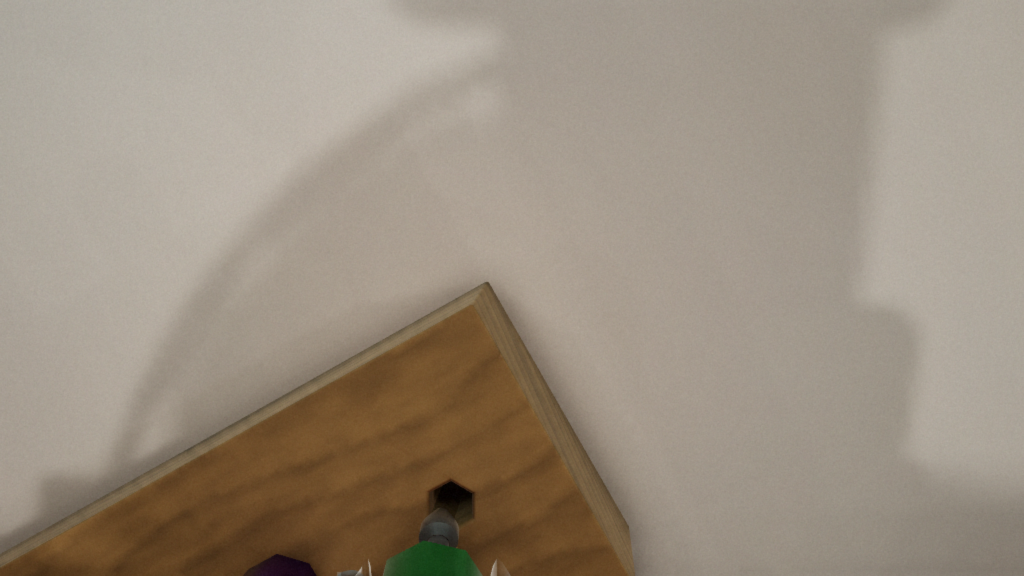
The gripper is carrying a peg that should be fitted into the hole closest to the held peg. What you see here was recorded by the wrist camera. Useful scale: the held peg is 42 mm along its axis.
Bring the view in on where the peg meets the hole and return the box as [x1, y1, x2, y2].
[350, 376, 550, 576]
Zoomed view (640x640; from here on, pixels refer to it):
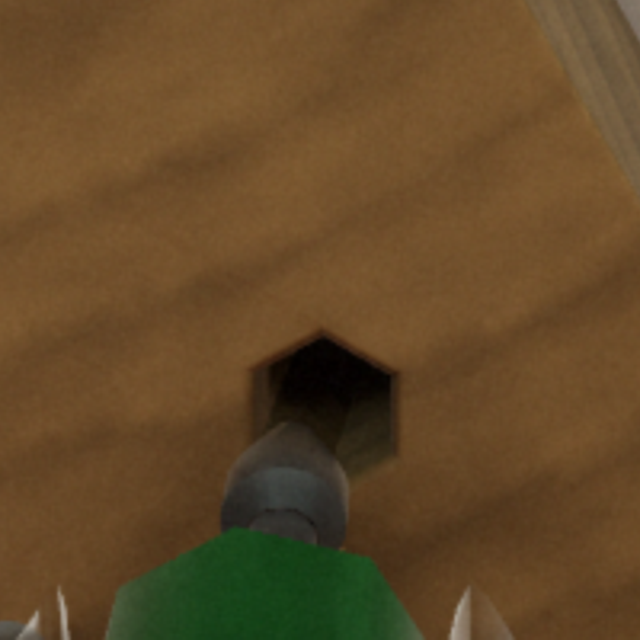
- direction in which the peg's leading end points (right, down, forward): [0.00, -0.30, 0.95]
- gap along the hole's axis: 11.0 mm
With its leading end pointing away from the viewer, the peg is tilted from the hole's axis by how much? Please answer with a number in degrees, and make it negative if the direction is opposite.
-8
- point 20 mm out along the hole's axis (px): (254, 603)
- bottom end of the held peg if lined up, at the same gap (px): (287, 511)
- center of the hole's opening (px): (322, 415)
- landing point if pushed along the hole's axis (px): (327, 347)
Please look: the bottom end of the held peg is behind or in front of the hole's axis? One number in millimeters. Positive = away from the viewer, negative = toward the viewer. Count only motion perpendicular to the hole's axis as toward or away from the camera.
-2.8
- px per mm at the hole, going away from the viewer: 23.3
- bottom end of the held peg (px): (293, 438)
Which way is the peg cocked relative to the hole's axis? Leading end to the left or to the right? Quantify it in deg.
7 deg left
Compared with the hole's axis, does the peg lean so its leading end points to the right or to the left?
left
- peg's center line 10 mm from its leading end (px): (276, 580)
